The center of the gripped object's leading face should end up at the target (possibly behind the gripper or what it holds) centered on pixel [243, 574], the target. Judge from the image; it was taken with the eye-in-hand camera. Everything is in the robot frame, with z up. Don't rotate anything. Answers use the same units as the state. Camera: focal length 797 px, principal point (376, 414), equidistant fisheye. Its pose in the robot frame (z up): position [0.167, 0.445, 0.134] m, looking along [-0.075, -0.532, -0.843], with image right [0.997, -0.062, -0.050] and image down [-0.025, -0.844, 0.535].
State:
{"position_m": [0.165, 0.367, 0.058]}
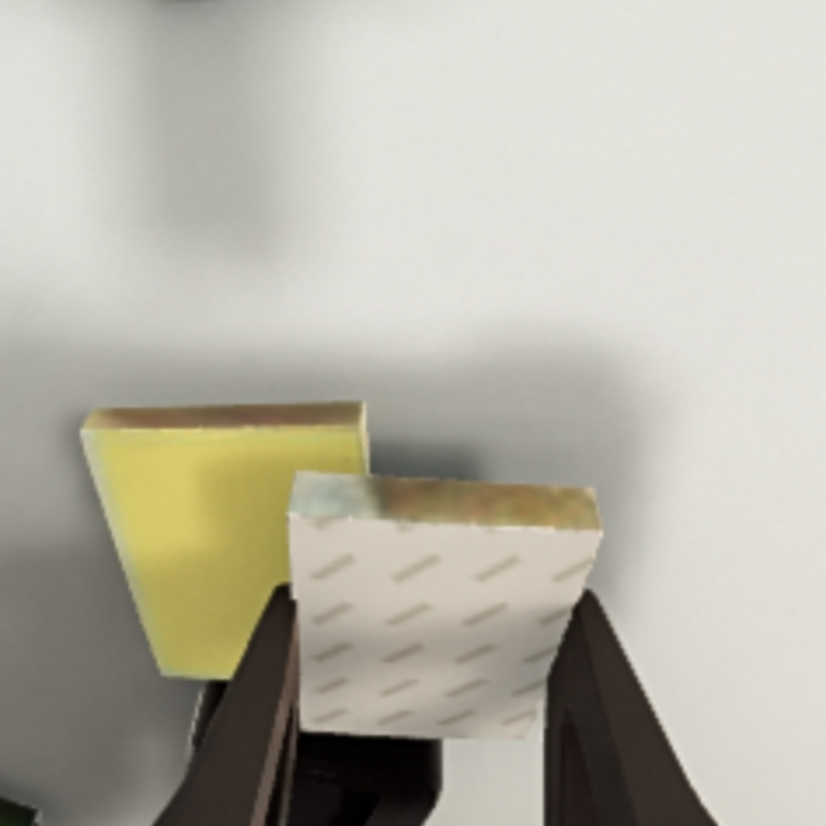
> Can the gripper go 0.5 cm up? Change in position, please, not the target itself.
[0.000, 0.000, 0.005]
